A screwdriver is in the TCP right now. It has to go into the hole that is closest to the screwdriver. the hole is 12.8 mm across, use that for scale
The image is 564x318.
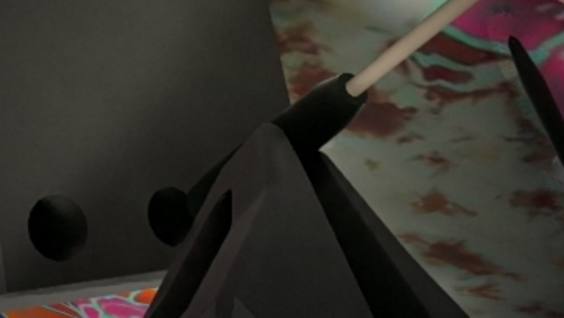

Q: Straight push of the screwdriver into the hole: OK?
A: No. Swing the screwdriver's back end 12 degrees toward the bottom of the picture and 3 degrees to the far side, pivoting on its leading end. Move the screwdriver 2 mm to the far side. Then slide it straight in.
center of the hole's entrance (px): (173,216)
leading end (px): (202,209)
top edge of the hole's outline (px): (162,187)
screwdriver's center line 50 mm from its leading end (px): (356,85)
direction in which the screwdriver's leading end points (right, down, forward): [-0.48, 0.49, 0.73]
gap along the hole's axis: 12 mm
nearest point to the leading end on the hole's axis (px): (207,203)
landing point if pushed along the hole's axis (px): (167,221)
